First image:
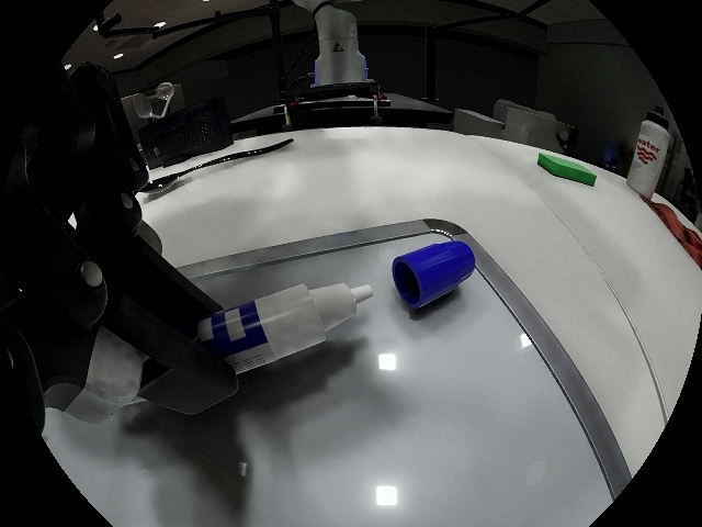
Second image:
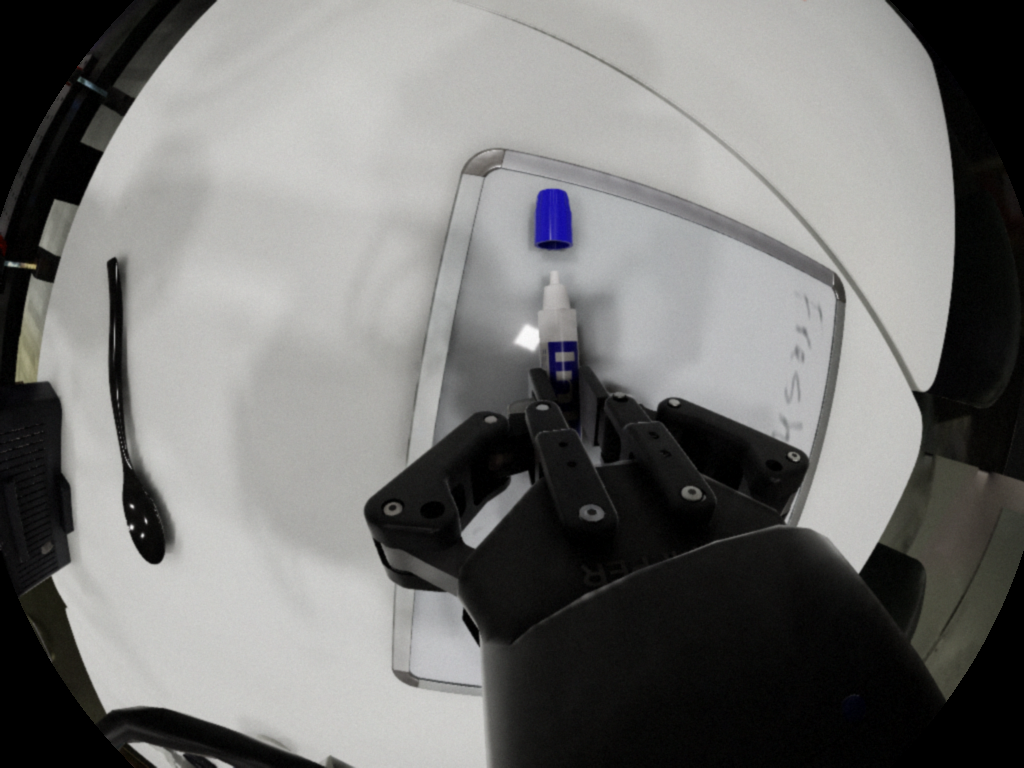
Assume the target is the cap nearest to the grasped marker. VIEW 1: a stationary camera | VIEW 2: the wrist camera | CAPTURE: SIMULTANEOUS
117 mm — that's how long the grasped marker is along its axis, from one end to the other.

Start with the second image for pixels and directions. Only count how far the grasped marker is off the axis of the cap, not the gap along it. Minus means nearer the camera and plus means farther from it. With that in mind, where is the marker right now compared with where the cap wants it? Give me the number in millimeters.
-3.1 mm

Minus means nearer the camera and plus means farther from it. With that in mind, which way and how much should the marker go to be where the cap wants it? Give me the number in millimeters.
+3.1 mm

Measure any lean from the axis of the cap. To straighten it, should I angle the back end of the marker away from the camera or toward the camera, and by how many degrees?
Away from the camera, 2 degrees

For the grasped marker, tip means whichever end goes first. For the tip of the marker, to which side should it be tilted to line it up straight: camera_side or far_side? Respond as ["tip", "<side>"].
["tip", "camera_side"]

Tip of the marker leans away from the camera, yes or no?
Yes

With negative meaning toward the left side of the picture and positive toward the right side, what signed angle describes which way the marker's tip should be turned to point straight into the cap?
+3°

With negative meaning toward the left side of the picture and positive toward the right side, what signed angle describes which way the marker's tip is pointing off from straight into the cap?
-3°
